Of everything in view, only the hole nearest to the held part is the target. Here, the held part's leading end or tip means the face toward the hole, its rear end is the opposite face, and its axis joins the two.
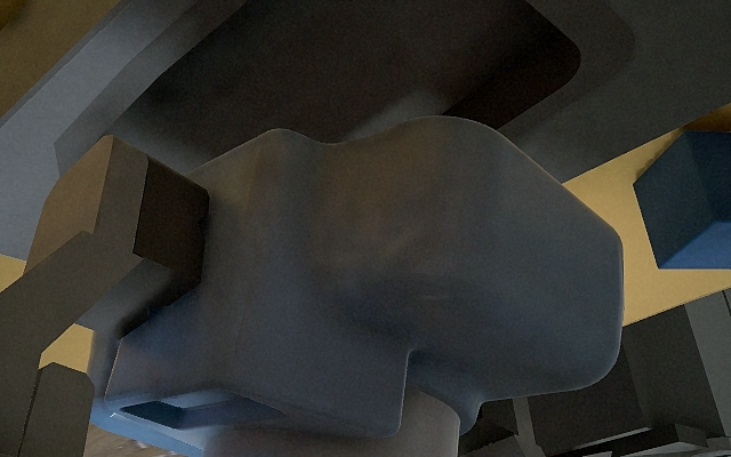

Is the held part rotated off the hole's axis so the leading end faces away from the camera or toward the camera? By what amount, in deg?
Away, 0.9°
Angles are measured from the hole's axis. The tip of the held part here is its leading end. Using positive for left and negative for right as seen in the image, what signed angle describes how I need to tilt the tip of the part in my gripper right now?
14.0°
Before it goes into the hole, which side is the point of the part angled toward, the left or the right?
It's angled toward the right.
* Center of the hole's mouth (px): (313, 129)
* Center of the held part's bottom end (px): (328, 237)
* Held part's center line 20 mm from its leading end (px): (307, 352)
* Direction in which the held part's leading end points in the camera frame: [0.14, -0.87, 0.47]
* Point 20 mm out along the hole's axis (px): (322, 228)
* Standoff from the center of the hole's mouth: 22 mm
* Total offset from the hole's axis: 1 mm
